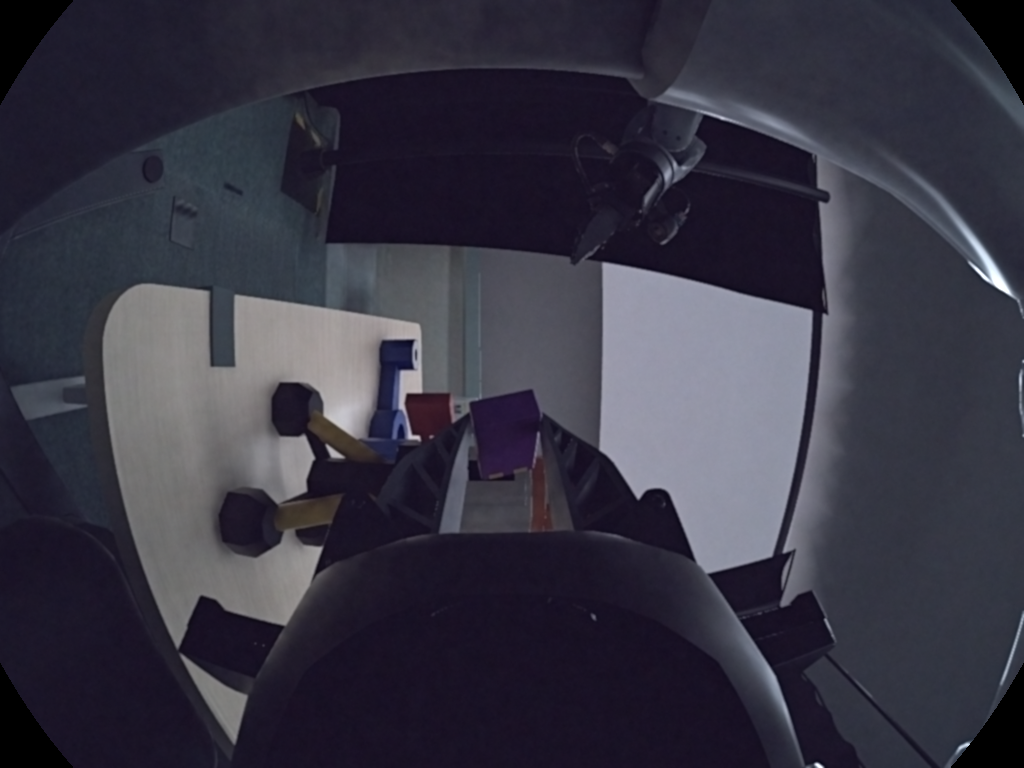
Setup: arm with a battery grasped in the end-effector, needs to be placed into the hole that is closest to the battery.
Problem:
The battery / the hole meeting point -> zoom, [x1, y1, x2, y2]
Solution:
[410, 310, 660, 560]
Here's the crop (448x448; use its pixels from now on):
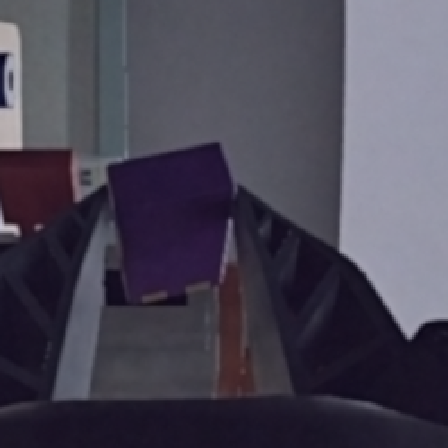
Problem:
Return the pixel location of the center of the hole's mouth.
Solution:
[143, 287]
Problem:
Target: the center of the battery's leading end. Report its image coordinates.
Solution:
[170, 275]
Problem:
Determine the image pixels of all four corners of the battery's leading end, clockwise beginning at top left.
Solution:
[119, 264], [210, 244], [222, 286], [129, 307]
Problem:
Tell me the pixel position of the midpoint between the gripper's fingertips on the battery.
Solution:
[171, 191]
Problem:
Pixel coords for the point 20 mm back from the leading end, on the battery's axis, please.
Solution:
[170, 240]
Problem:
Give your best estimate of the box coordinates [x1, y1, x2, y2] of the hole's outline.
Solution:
[97, 268, 188, 306]
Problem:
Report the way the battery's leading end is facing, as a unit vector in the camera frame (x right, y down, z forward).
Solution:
[-0.01, 0.57, 0.82]
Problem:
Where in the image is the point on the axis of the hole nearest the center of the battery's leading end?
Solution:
[141, 239]
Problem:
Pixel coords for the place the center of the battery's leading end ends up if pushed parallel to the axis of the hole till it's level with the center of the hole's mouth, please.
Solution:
[170, 321]
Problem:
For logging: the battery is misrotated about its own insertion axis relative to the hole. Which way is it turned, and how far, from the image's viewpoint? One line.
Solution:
counterclockwise 13 degrees
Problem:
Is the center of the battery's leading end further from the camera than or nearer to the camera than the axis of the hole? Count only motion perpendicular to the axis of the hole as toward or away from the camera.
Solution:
nearer
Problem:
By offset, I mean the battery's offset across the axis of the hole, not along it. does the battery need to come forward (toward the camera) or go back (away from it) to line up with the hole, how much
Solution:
back, 11.8 mm
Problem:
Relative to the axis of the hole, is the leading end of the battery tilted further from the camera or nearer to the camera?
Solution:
further
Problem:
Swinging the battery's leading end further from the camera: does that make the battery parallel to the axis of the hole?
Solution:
no
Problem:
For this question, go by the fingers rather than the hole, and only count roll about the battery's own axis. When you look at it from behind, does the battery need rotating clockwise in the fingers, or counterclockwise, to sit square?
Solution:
clockwise
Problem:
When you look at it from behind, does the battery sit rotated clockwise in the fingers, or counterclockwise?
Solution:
counterclockwise
